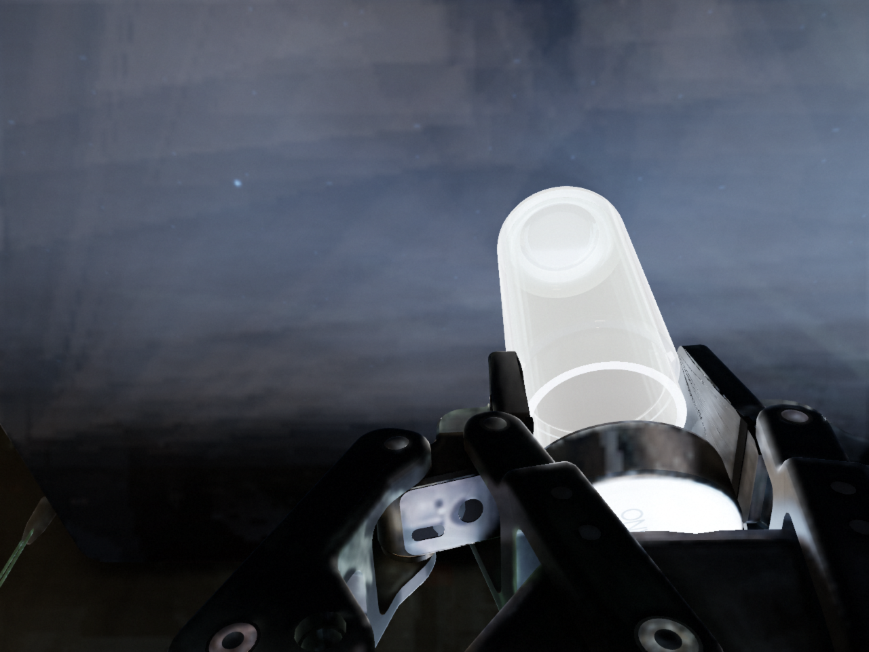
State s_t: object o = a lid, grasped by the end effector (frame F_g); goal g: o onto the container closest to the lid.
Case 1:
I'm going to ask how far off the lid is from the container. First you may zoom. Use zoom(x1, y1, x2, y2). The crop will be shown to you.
zoom(400, 260, 780, 640)
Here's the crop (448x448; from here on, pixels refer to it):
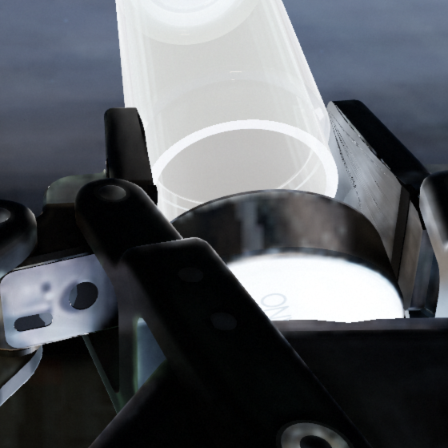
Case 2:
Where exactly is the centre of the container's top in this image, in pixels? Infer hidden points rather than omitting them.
(239, 192)
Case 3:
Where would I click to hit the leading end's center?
(257, 266)
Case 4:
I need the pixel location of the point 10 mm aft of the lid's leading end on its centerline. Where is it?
(268, 313)
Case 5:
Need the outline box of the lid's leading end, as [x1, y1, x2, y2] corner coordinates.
[139, 187, 381, 330]
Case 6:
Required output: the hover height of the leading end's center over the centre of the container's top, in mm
16.5
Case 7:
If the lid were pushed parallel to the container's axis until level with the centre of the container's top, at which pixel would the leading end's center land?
(242, 201)
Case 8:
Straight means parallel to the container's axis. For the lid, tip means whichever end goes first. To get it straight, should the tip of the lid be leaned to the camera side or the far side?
Lean it 4° to the far side.
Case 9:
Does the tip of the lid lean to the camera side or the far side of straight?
It leans to the camera side, by 4°.
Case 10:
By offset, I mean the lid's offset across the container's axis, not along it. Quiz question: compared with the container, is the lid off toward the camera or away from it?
Away from it
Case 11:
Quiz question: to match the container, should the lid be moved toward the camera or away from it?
Toward it
